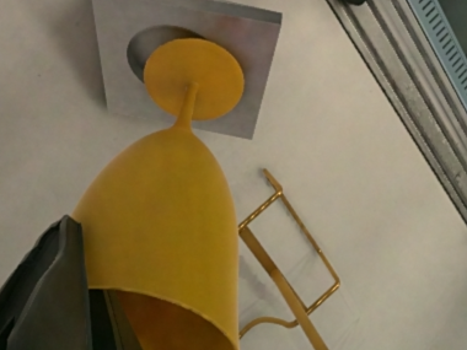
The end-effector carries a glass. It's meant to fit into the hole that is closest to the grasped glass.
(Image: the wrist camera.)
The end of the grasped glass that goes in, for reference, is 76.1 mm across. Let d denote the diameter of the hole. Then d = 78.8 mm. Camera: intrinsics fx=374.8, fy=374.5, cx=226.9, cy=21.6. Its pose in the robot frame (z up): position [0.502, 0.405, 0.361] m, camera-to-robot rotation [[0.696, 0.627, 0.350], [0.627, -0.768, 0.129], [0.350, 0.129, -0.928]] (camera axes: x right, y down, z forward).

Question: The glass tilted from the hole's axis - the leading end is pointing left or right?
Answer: left

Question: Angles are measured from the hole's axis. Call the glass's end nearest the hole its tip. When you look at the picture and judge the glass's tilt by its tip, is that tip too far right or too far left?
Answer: The tip is too far left.

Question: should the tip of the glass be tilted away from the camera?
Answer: no

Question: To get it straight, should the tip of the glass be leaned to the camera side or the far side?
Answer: Lean it 11° to the camera side.

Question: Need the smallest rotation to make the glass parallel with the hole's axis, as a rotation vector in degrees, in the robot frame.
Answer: [11, 3, 3]

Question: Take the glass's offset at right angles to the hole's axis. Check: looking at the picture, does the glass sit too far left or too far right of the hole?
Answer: Too far right

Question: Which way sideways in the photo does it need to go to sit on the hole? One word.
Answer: left

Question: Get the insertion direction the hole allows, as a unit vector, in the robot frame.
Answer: [0.00, 0.67, -0.75]

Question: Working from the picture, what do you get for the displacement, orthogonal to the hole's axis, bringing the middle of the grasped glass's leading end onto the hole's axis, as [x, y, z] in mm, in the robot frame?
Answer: [-15.1, -6.1, -5.5]

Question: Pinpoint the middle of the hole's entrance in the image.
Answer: (175, 64)

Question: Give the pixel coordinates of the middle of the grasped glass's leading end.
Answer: (193, 81)

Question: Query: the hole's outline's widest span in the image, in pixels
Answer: 102

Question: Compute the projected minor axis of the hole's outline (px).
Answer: 70

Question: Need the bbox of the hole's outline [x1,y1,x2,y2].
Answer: [126, 25, 225, 99]

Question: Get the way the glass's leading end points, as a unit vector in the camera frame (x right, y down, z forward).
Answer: [0.07, -0.46, 0.88]

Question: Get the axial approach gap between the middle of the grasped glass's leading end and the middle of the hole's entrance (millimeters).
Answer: 9.9

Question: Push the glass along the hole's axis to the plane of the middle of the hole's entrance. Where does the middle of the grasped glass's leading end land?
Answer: (196, 71)

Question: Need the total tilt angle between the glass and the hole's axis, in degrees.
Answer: 11
